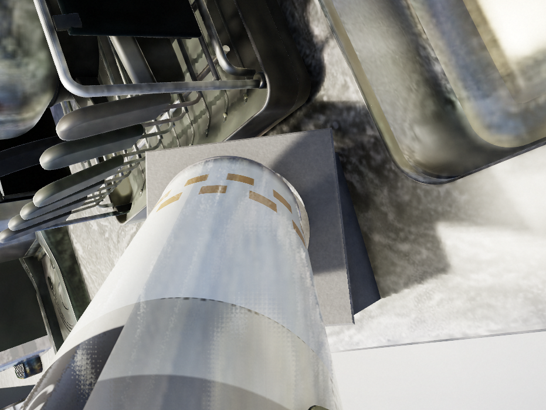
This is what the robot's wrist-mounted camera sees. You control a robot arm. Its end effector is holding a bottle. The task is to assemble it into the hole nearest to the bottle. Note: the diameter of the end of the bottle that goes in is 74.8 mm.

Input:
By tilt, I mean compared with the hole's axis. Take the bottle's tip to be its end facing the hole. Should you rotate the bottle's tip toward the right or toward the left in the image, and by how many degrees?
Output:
Toward the right, 7°
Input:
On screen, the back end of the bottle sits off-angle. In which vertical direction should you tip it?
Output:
Up
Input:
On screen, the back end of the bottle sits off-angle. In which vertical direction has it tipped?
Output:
Down
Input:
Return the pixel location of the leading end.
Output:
[228, 226]
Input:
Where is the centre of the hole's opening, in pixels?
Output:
[238, 231]
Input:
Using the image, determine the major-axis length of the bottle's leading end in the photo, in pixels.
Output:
145
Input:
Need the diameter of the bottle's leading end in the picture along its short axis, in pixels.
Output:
134
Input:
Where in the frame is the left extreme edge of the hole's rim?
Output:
[170, 232]
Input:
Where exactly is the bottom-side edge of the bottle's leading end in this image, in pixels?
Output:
[230, 290]
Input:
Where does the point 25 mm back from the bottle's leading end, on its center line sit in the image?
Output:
[224, 247]
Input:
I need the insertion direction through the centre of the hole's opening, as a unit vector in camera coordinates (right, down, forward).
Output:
[0.16, 0.20, 0.97]
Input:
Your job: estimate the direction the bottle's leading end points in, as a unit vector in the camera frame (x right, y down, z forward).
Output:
[0.01, -0.31, 0.95]
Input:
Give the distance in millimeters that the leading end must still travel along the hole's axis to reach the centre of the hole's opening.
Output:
Hard to tell when looking along the axis: probably 11 to 37 mm. A look from the side would settle it.
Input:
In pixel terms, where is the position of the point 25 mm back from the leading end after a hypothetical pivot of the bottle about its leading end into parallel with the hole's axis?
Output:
[216, 219]
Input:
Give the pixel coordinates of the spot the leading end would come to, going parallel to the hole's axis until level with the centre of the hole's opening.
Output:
[237, 231]
